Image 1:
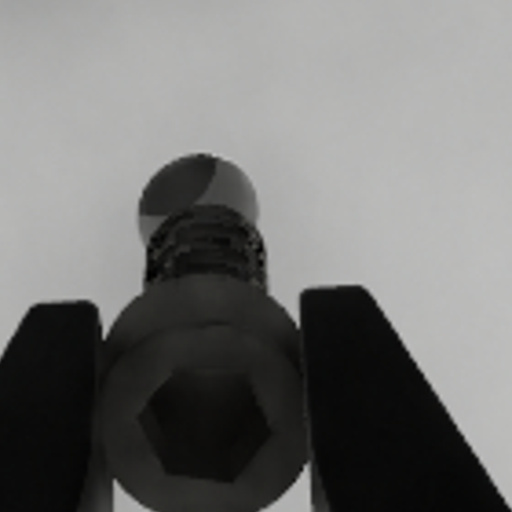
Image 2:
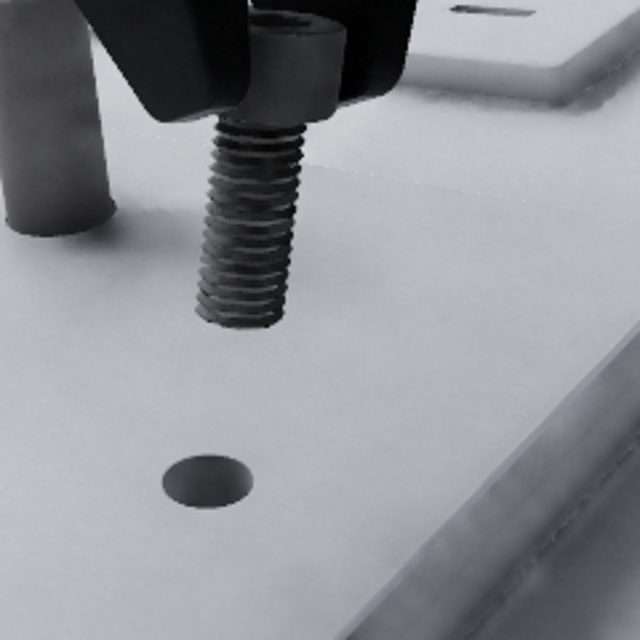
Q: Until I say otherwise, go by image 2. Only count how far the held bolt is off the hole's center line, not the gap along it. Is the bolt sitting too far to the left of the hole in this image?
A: No
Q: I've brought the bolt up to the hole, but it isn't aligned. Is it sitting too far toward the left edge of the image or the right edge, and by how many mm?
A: The right edge, 4.6 mm
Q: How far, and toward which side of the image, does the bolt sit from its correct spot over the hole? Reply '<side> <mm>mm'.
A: right 4.6mm
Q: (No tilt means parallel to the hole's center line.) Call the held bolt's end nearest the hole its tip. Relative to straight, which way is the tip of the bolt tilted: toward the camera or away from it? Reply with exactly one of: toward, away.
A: toward
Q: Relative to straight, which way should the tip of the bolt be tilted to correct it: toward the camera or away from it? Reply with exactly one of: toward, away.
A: away
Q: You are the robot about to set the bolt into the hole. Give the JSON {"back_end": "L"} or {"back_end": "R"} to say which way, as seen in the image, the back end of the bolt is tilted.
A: {"back_end": "R"}
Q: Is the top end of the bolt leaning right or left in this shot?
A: Right.
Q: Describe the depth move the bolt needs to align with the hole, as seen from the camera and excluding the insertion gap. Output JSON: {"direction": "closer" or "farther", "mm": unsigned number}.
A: {"direction": "farther", "mm": 1.0}
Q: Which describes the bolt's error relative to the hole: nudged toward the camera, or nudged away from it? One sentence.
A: It's nudged toward the camera.
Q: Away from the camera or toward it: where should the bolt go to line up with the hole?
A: Away from it
